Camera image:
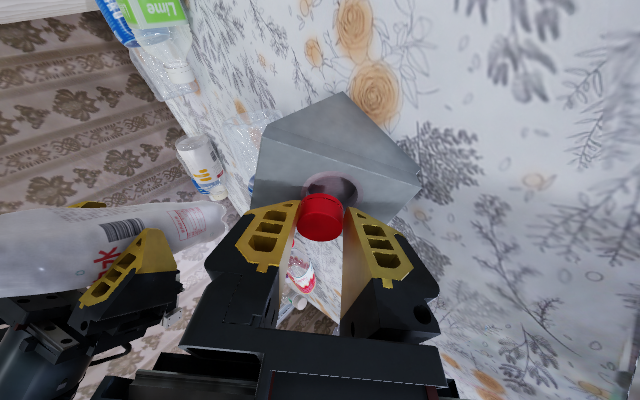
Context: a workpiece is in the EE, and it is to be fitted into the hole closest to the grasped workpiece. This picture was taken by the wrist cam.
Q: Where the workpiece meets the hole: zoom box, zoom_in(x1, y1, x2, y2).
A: zoom_in(250, 140, 380, 270)
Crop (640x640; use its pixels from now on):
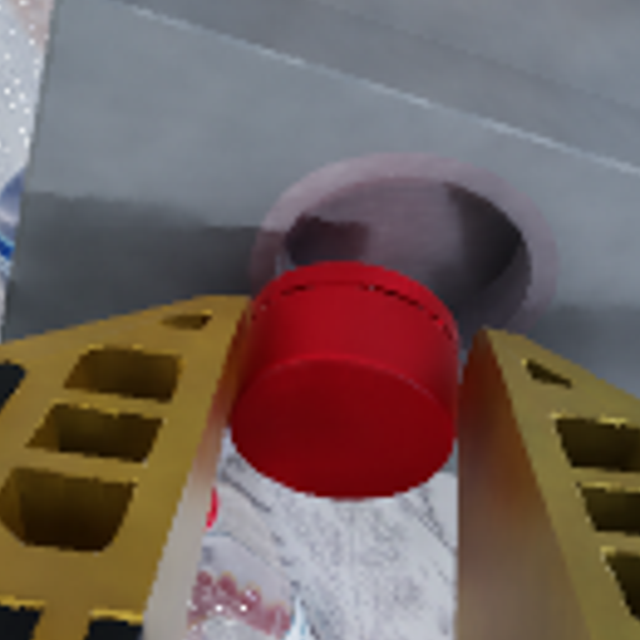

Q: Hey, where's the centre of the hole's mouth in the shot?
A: [401, 277]

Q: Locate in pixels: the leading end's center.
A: [350, 339]

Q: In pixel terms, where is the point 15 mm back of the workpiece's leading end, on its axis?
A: [339, 426]

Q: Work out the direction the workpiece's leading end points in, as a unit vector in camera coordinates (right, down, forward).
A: [0.10, -0.70, 0.71]

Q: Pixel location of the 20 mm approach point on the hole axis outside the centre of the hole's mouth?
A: [401, 391]

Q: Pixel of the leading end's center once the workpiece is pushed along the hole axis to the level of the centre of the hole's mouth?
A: [351, 309]

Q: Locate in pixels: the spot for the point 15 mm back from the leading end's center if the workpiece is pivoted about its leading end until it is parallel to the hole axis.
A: [346, 427]

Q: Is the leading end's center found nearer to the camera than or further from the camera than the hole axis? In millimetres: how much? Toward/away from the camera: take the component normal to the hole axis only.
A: Further, 6 mm

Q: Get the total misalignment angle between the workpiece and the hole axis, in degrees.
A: 3°
